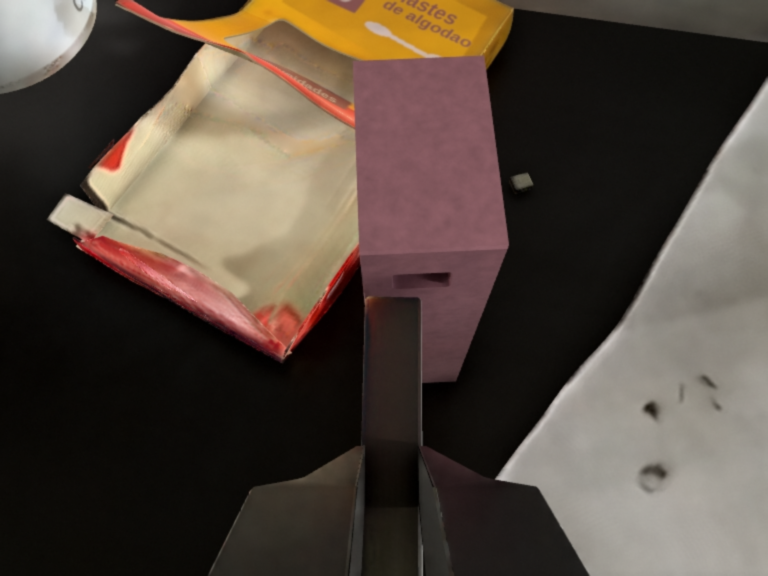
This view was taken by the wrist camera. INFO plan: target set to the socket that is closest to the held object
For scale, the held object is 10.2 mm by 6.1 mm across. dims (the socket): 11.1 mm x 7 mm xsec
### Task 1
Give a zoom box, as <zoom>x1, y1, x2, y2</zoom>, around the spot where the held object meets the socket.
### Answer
<zoom>190, 230, 510, 550</zoom>
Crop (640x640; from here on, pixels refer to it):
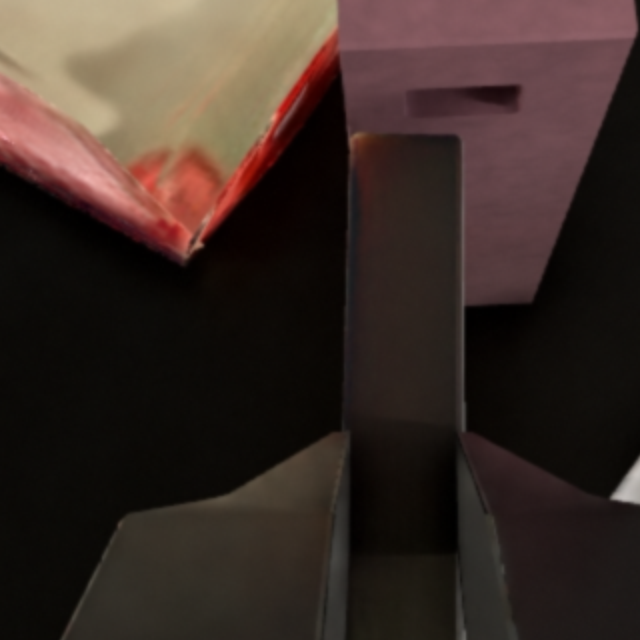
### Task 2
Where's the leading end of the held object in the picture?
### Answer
(406, 141)
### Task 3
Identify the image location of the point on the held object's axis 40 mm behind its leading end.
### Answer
(400, 608)
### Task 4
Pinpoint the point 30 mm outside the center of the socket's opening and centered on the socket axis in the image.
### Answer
(488, 430)
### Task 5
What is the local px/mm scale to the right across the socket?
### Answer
10.8
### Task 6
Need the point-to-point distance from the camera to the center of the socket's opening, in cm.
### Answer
12.0 cm
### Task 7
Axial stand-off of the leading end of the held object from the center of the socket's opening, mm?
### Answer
4 mm
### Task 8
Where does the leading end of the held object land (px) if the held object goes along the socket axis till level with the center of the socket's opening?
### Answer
(404, 103)
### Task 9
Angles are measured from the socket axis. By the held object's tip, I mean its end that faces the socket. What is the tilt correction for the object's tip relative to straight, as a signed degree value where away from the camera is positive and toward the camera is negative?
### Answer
+2°
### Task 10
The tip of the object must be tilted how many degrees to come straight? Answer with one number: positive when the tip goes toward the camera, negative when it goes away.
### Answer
-2°
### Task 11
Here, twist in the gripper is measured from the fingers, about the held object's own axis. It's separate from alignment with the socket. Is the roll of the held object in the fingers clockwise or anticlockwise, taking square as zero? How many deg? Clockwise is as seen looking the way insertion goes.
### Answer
0°
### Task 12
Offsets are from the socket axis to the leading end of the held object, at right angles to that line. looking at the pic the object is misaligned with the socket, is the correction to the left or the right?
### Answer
to the right
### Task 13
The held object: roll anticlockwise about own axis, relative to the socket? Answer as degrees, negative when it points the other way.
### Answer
-1
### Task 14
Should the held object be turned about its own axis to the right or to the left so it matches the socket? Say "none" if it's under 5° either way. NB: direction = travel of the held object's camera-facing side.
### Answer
none
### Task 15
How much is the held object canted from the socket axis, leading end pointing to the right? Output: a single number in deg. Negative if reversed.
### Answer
4
